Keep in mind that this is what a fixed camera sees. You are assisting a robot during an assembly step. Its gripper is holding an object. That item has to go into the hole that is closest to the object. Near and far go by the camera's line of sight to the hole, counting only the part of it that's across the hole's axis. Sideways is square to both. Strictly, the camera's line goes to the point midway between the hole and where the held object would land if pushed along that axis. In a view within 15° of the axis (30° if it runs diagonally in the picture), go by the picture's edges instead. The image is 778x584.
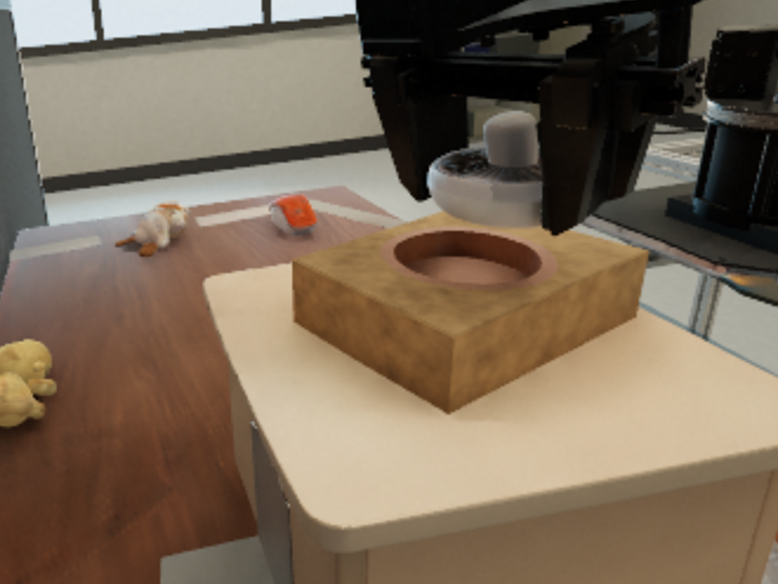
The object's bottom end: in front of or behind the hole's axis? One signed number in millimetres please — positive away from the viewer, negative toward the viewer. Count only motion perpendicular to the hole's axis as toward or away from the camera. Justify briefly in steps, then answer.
Bottom at (505, 212), hole at (464, 254)
Gap along the axis ≈ 19.5 mm
Pushed straight in, it lands at (499, 267)
Its miss has a component of 9.5 px toward the viewer
Scale that way ≈ 1.12 px/mm
Offset = 9.5 / 1.12 = 8.5 mm
=> -8.5
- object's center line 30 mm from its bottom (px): (513, 121)
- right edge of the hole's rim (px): (543, 261)
